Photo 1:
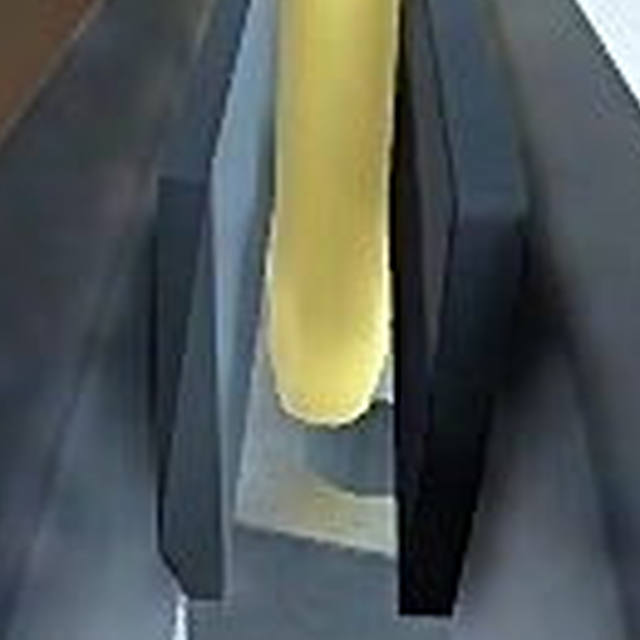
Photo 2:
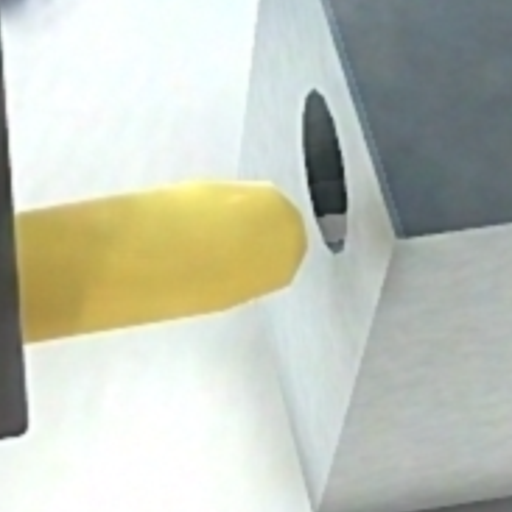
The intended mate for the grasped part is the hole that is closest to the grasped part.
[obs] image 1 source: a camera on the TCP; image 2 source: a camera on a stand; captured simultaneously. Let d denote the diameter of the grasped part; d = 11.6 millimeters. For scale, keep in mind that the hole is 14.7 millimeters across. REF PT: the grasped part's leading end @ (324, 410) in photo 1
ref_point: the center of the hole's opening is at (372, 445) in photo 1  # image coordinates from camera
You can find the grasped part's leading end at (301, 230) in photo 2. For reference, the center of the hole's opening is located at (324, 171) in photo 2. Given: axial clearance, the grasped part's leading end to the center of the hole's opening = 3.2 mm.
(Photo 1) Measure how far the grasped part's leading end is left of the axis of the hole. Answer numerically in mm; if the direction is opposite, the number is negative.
5.1

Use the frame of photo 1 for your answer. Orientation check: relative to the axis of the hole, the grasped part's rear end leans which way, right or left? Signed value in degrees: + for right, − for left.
-1

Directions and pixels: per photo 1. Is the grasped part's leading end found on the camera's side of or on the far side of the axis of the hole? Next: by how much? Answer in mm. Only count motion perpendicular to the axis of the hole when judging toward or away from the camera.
far side, 1.3 mm

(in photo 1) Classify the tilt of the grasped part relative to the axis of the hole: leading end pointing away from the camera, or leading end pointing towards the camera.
towards

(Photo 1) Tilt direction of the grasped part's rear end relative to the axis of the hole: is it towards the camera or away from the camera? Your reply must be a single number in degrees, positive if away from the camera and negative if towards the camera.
2
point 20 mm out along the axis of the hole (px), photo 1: (387, 291)
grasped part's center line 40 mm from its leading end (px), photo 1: (340, 43)
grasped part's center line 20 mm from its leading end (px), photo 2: (69, 270)
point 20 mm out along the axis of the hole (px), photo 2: (96, 204)
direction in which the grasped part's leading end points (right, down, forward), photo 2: [0.98, -0.17, 0.06]
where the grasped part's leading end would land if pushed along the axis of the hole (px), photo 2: (338, 225)
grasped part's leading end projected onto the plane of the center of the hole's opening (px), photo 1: (323, 433)

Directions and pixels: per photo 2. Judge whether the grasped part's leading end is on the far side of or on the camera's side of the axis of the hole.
camera's side

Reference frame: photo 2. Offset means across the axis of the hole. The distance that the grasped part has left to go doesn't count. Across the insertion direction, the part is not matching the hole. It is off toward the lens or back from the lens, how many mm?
Toward the lens, 2.4 mm.
